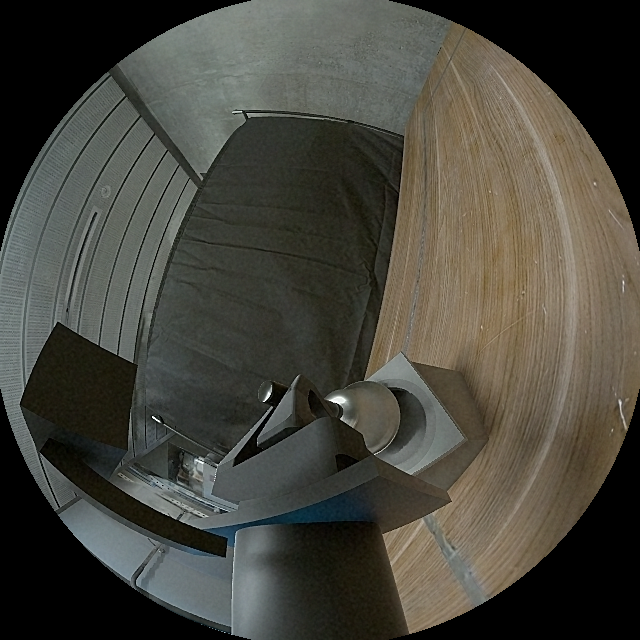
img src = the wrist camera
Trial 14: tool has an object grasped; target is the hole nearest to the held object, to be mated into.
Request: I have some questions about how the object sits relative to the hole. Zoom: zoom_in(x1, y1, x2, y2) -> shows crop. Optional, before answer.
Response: zoom_in(150, 260, 440, 550)
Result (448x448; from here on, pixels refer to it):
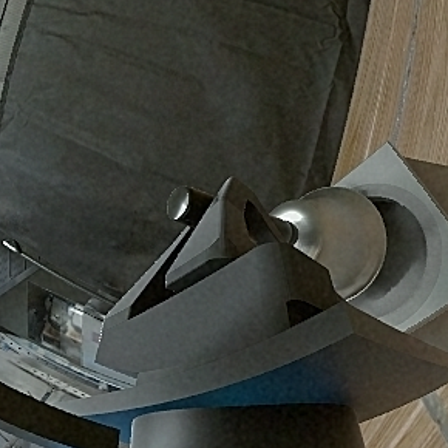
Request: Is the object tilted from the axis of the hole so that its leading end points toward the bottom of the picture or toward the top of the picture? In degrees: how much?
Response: 2 deg up
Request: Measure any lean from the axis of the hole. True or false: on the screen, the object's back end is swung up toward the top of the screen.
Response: False
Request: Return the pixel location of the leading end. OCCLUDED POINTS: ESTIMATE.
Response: x=327, y=245
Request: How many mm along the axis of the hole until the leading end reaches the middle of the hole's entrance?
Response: 6 mm
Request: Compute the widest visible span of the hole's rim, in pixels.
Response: 127
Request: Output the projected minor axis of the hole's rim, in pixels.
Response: 113
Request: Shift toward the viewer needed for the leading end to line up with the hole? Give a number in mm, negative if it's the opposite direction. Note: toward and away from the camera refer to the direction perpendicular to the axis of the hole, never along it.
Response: +24
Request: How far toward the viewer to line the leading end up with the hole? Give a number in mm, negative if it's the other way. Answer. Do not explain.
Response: +24
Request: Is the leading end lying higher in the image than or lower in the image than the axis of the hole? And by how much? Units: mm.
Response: 1 mm higher
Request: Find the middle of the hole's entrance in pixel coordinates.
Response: x=364, y=257
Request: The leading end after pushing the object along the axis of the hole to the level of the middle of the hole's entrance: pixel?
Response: x=332, y=246
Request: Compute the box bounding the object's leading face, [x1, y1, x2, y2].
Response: [276, 186, 386, 305]
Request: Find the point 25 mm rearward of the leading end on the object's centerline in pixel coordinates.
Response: x=309, y=241
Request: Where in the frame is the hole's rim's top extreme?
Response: x=383, y=197
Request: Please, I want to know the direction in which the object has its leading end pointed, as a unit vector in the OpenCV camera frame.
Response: [0.57, 0.45, 0.69]
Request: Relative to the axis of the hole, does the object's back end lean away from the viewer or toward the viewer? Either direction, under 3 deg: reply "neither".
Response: Toward
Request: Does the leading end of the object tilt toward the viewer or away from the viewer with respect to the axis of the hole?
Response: Away
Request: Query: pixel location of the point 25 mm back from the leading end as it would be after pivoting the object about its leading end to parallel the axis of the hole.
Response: x=307, y=238
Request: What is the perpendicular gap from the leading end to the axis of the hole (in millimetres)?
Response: 24
